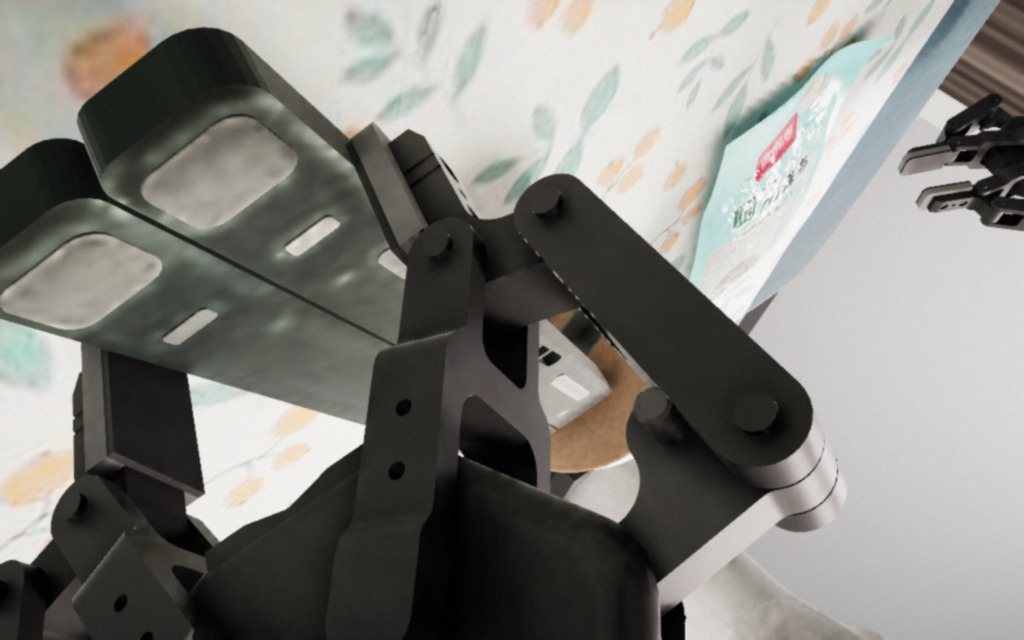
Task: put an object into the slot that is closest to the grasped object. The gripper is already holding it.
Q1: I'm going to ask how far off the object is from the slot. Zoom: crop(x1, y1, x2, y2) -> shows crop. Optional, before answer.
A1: crop(50, 80, 610, 640)
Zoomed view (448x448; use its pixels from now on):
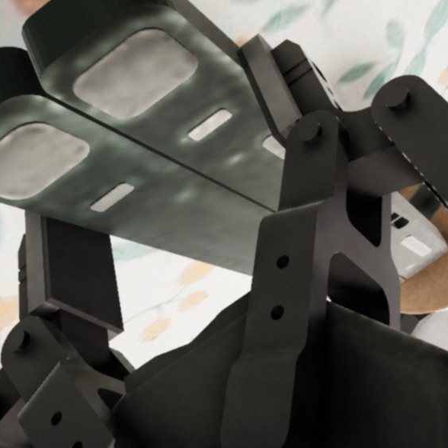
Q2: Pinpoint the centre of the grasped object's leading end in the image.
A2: [400, 269]
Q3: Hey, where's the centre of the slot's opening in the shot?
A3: [411, 218]
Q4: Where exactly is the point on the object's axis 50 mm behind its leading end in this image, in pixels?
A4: [373, 254]
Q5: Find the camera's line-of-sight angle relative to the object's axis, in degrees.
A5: 18°
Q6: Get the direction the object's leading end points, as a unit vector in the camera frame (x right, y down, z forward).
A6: [0.32, 0.25, 0.91]
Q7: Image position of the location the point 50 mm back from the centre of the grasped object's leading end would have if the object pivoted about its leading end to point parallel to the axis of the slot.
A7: [364, 268]
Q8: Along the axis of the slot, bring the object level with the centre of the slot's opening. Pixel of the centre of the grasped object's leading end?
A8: [404, 269]
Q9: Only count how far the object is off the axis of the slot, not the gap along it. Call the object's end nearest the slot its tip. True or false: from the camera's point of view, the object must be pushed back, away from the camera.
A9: False
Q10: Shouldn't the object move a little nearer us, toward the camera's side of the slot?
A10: Yes
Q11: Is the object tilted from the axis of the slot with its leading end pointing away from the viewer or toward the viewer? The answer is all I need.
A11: Away
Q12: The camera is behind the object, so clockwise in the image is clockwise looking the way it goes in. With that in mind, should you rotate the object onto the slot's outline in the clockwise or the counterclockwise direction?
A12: Rotate it in the counterclockwise direction.
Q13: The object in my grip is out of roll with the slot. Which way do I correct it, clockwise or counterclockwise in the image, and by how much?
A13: Counterclockwise, by 13°.
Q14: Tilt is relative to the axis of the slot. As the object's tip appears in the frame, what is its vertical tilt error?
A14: Tip tilted down
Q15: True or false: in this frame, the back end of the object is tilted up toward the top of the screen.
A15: True
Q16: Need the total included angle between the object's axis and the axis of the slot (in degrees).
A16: 10°
